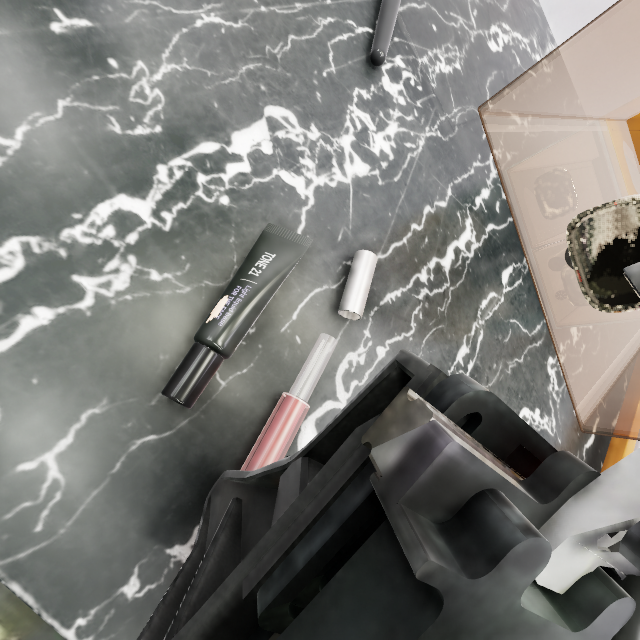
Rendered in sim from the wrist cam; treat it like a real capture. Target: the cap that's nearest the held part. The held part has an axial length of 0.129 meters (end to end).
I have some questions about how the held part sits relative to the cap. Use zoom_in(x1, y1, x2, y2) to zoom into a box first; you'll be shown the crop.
zoom_in(270, 260, 430, 420)
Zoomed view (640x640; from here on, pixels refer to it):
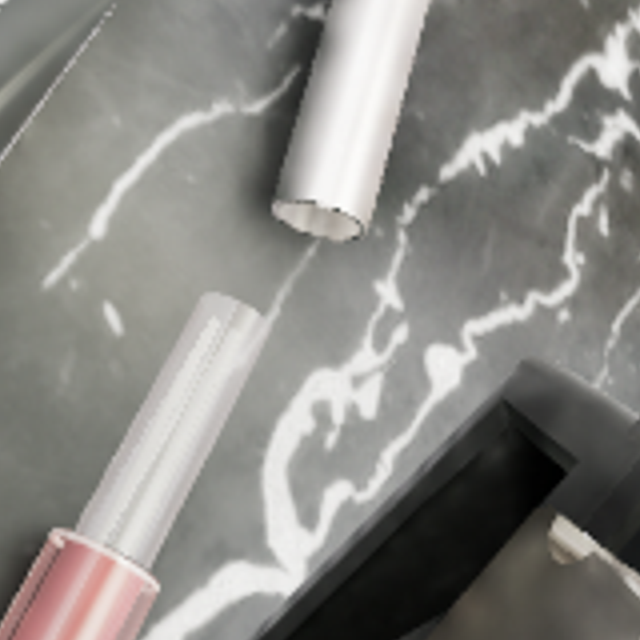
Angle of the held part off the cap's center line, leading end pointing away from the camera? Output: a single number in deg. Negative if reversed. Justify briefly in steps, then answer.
If it were straight, the held part would be seen about 75° from end-on
It's seen about 69° from end-on
Its back end leans 75 - 69 = 6° nearer to the camera, so its leading end points further from the camera
Answer: +6
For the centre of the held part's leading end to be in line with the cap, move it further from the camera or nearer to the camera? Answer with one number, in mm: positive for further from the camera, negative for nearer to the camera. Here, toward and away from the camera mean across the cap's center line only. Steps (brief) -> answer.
Leading end at (235, 315), cap at (318, 220)
Gap along the axis ≈ 17.4 mm
Pushed straight in, it lands at (269, 200)
Its miss has a component of 6.4 px nearer to the camera
Scale that way ≈ 2.52 px/mm
Offset = 6.4 / 2.52 = 2.5 mm
Answer: +2.5
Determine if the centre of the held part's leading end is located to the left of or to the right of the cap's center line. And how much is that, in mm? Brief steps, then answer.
Leading end at (235, 315), cap at (318, 220)
Gap along the axis ≈ 17.4 mm
Pushed straight in, it lands at (269, 200)
Its miss has a component of 52.5 px to the left
Scale that way ≈ 7.13 px/mm
Offset = 52.5 / 7.13 = 7.4 mm
Answer: Left, 7.4 mm
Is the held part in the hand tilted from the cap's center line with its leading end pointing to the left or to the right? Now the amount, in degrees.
Right, 10 degrees
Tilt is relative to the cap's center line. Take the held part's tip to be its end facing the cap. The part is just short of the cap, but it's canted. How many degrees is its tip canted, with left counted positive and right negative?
-10°
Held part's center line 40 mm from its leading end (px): (92, 582)
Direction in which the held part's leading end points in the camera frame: [0.45, -0.80, 0.40]
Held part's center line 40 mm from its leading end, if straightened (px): (147, 609)
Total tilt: 12 degrees
